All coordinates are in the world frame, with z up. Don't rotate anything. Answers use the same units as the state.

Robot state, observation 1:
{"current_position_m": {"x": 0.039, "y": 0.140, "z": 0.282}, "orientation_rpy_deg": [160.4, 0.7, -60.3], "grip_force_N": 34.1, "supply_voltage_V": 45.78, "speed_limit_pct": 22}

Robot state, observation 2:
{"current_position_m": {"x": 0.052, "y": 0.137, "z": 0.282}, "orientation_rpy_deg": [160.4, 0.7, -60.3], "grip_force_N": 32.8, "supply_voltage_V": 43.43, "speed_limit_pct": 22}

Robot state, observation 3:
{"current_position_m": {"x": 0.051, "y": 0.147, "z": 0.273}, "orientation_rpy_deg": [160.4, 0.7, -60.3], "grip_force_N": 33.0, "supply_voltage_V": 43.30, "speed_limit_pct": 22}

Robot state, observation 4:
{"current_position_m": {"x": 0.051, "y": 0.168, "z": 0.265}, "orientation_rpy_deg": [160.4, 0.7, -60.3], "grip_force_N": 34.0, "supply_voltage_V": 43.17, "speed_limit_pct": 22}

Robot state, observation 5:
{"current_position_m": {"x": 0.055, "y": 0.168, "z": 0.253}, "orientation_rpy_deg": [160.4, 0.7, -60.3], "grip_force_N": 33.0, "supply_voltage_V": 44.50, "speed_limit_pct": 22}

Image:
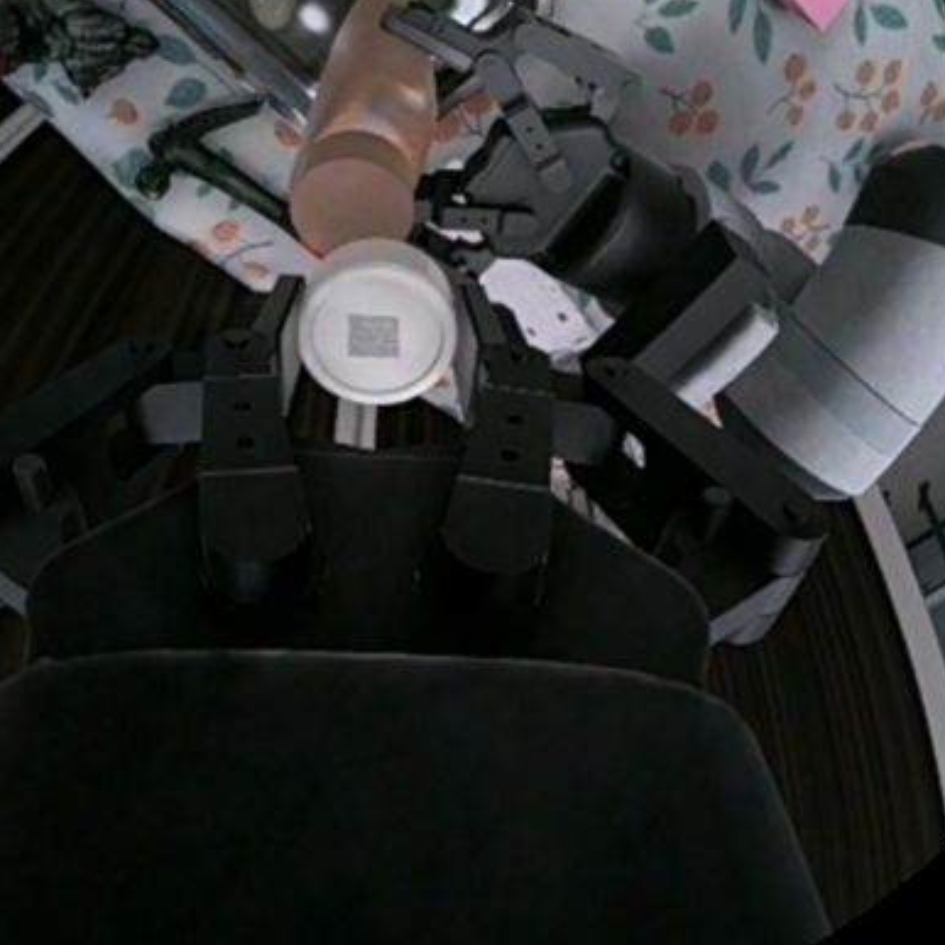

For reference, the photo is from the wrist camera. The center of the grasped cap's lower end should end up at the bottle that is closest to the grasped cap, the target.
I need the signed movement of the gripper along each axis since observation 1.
{"x": 0.016, "y": 0.028, "z": -0.029}

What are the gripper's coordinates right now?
{"x": 0.055, "y": 0.168, "z": 0.253}

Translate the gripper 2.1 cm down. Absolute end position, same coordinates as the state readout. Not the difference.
{"x": 0.055, "y": 0.168, "z": 0.232}
